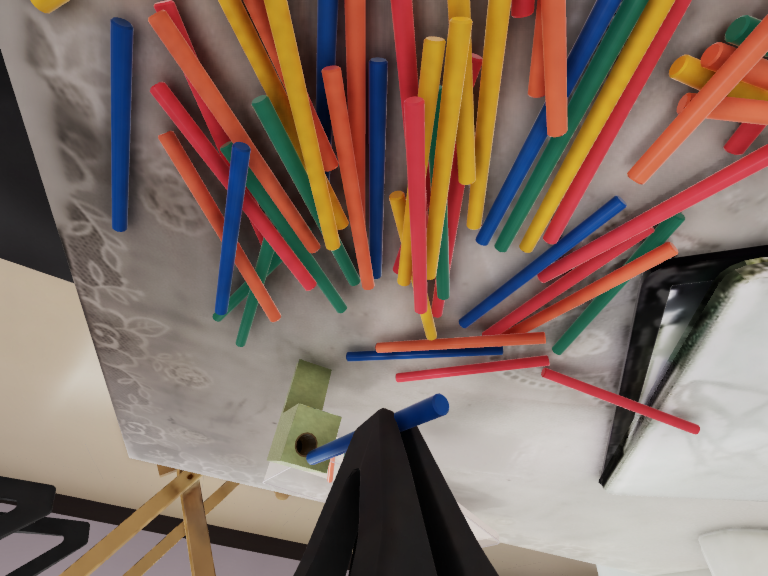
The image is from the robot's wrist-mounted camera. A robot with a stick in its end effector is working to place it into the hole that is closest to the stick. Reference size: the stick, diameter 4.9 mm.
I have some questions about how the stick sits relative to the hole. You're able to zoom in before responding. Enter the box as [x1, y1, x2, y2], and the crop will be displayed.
[270, 400, 370, 500]
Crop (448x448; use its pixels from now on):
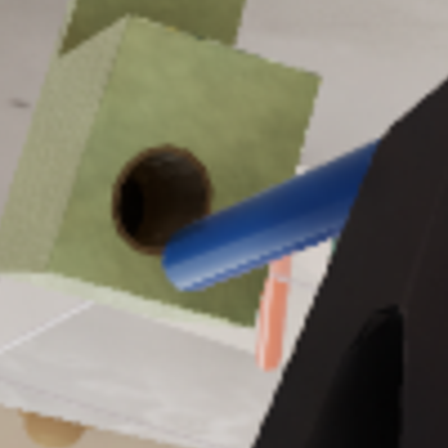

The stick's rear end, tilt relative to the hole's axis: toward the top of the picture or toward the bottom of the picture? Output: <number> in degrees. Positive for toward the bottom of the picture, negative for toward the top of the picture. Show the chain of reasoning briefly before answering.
Leading end at (189,259)
20 mm back along its center line: (295,215)
If it were straight, that would be at (254,257)
The difference has a component of 43.1 px toward the top of the picture
At about 15.27 px/mm, that's 43.1 / 15.27 = 2.8 mm
Its rear end leans asin(2.8 / 20) = 8° that way, so its leading end points toward the bottom of the picture
So: -8

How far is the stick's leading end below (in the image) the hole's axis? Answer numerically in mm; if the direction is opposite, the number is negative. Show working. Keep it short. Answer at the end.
Leading end at (189,259), hole at (162,200)
Gap along the axis ≈ 6.4 mm
Pushed straight in, it lands at (171,259)
Its miss has a component of 59.4 px toward the bottom of the picture
Scale that way ≈ 12.98 px/mm
Offset = 59.4 / 12.98 = 4.6 mm
So: 4.6
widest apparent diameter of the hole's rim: 98 px
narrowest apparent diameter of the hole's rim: 86 px
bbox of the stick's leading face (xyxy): [160, 226, 216, 292]
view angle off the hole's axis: 12°
